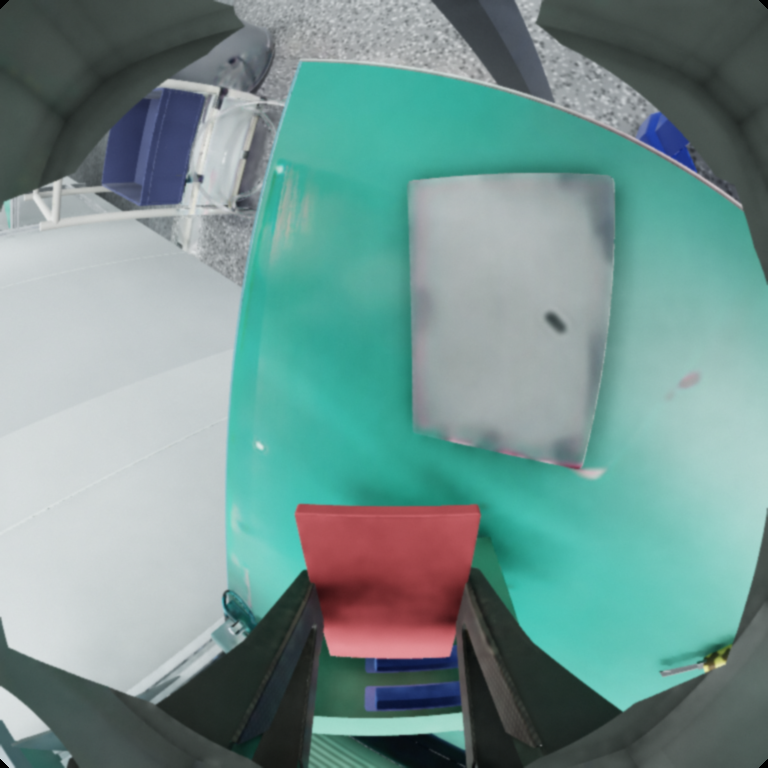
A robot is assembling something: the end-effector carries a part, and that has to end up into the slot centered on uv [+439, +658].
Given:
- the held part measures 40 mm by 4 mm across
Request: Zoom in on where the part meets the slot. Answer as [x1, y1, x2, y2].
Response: [160, 368, 560, 768]
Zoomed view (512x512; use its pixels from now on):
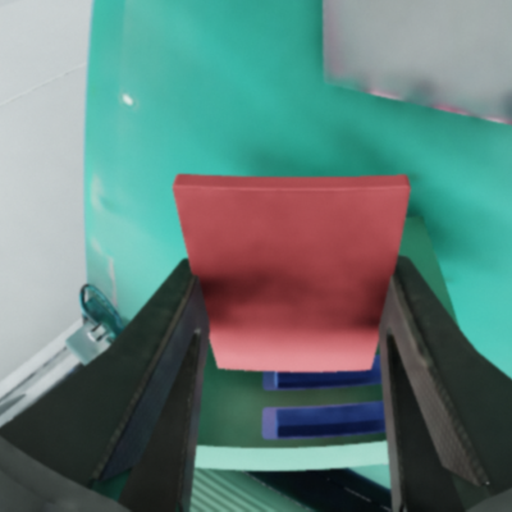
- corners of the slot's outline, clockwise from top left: (274, 362), (433, 349), (439, 373), (274, 388)

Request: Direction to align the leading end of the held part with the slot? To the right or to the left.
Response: right

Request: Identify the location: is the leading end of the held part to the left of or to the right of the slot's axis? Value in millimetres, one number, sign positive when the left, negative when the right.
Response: 16.8
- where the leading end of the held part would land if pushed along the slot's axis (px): (294, 374)
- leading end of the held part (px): (294, 366)

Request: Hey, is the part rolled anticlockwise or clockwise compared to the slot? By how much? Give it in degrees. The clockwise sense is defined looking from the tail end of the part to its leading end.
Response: 3° clockwise
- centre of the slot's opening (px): (357, 371)
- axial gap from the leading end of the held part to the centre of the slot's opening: 5.2 mm

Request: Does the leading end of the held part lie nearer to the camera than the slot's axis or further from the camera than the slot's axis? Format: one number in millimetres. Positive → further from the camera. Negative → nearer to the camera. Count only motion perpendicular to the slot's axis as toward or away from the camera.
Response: -2.1
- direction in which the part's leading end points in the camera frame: [0.02, 0.93, 0.37]
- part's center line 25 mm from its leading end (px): (293, 319)
